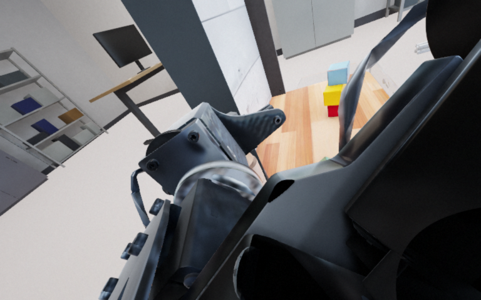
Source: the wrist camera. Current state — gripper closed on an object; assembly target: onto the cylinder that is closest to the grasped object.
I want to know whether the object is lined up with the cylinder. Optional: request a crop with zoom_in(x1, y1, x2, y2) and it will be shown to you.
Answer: zoom_in(200, 110, 300, 210)
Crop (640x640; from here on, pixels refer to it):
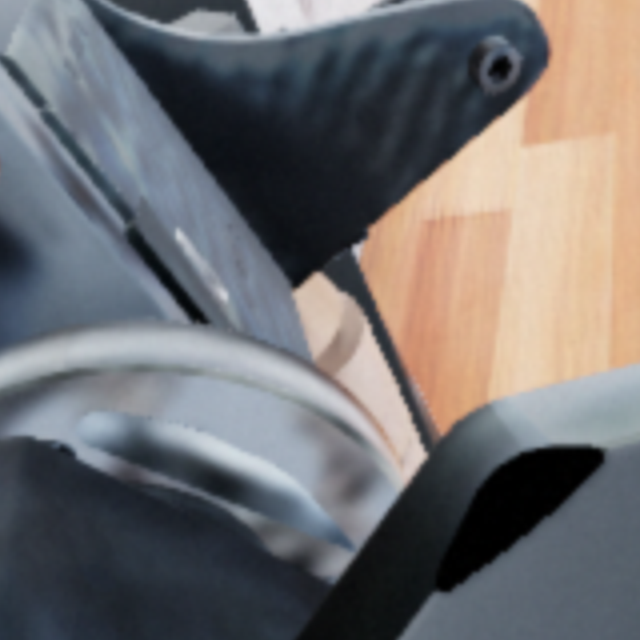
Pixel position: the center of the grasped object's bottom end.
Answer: [285, 329]
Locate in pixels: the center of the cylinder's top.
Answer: [292, 341]
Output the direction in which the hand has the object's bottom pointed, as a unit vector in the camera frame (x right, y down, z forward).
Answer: [0.49, 0.66, 0.57]
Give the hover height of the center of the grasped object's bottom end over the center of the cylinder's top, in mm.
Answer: 3.4 mm
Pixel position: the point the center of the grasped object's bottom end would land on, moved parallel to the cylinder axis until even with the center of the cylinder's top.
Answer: [291, 342]
